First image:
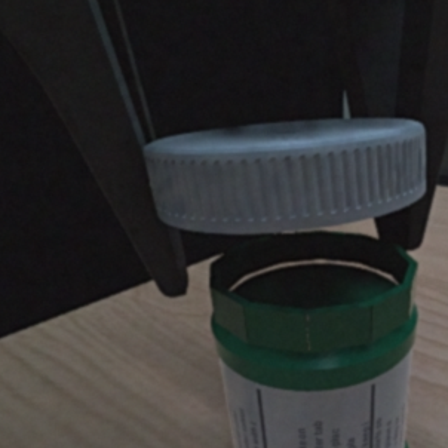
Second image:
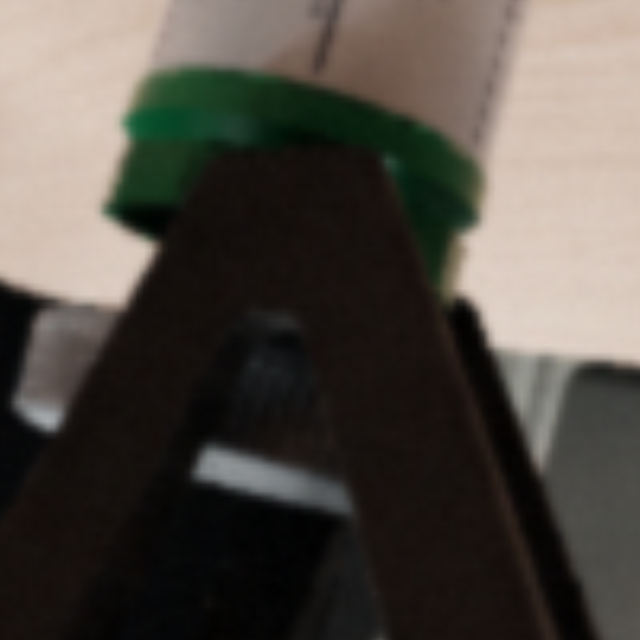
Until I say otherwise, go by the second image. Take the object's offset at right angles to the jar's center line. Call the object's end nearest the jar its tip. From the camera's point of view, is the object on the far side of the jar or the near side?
The near side
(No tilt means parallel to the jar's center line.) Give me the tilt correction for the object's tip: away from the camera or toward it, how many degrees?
Toward the camera, 4.2°
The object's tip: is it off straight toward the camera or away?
Away, by 4.2°.
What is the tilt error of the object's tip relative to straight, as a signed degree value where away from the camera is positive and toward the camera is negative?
+4.2°
